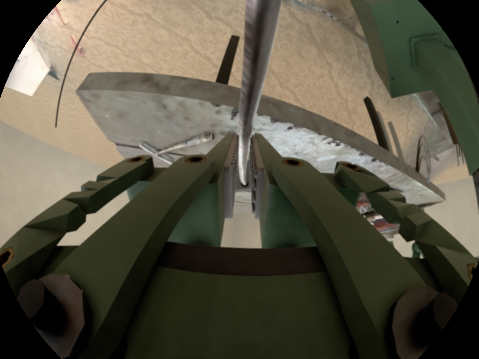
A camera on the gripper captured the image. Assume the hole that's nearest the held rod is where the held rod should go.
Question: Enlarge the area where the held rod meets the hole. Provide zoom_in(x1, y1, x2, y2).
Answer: zoom_in(180, 140, 280, 240)
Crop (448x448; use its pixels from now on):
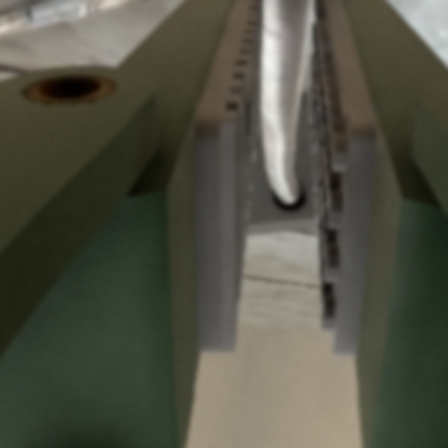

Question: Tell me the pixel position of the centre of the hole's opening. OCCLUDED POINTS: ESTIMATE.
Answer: (289, 195)

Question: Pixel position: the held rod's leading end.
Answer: (288, 192)

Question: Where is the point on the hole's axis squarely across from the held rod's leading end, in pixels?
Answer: (289, 194)

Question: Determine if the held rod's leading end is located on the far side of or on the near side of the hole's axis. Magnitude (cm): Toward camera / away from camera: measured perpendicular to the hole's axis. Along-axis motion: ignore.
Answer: 0.08 cm to the far side

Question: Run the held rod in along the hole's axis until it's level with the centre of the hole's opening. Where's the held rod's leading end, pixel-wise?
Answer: (288, 193)

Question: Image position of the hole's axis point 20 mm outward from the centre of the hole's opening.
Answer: (289, 180)

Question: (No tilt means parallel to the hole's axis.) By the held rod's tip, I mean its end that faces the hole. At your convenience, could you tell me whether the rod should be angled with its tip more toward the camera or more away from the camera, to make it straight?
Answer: Toward

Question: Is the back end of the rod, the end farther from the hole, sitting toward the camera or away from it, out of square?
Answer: Toward the camera
